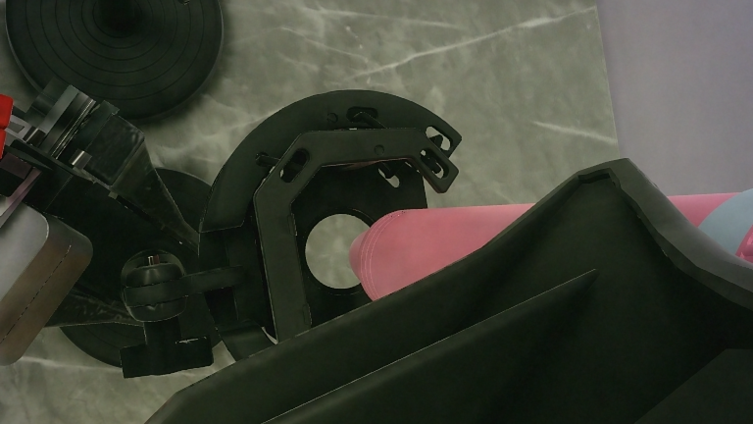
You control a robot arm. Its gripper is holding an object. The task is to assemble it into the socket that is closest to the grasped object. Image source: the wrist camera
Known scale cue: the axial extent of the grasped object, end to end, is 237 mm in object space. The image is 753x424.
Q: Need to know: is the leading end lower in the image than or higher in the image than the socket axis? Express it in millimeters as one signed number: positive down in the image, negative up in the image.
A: 0.4

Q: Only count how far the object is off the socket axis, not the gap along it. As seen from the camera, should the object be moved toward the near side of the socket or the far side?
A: near

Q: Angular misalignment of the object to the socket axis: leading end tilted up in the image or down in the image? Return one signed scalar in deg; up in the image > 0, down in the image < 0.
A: 1
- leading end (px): [369, 255]
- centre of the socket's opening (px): [343, 251]
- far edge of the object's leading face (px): [391, 258]
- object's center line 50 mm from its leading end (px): [424, 265]
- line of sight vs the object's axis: 19°
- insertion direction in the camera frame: [-0.31, 0.02, 0.95]
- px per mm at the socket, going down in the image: 2.8
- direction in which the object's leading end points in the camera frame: [-0.32, 0.00, 0.95]
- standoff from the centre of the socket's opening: 8.6 mm
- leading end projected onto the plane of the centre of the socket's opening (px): [362, 254]
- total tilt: 1°
